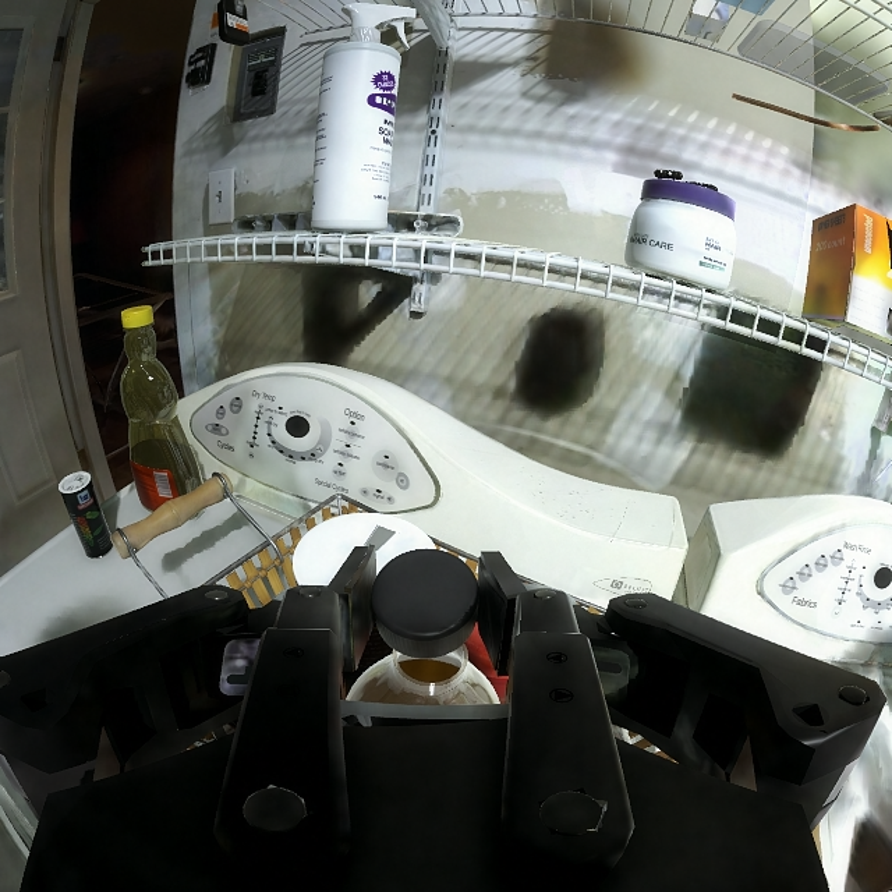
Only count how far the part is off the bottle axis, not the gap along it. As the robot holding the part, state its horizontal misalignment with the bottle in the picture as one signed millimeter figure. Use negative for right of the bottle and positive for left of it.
+2.9 mm
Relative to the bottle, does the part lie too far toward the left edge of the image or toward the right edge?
It lies too far toward the left edge.
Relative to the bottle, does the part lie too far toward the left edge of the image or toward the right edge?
It lies too far toward the left edge.
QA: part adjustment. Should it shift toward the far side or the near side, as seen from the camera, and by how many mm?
Far side, 4.6 mm
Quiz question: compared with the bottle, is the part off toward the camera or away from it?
Toward it
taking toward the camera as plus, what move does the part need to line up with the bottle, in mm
-4.6 mm
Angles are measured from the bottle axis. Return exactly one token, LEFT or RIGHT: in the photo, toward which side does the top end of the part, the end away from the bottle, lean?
LEFT
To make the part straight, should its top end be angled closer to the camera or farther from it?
It should be angled farther from the camera.
